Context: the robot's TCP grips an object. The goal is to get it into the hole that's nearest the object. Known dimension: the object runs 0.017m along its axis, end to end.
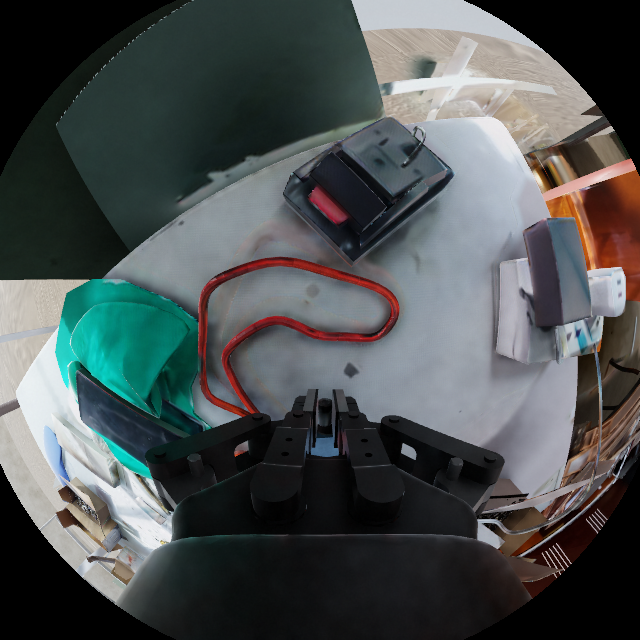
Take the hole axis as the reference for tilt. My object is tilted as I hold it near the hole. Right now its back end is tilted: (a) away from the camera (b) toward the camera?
b

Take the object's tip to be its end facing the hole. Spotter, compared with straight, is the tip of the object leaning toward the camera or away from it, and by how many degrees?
Away from the camera, 7°
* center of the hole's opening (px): x=327, y=428
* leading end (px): x=324, y=423

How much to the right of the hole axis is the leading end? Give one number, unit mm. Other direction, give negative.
-2.1
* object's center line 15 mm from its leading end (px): x=325, y=405
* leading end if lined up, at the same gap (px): x=327, y=425
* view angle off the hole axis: 58 deg

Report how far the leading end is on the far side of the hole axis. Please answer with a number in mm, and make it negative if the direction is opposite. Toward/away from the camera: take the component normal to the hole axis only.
+2.4

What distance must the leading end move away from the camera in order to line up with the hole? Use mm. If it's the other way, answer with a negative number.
-2.4
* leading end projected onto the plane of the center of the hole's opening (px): x=324, y=426
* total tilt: 7 deg
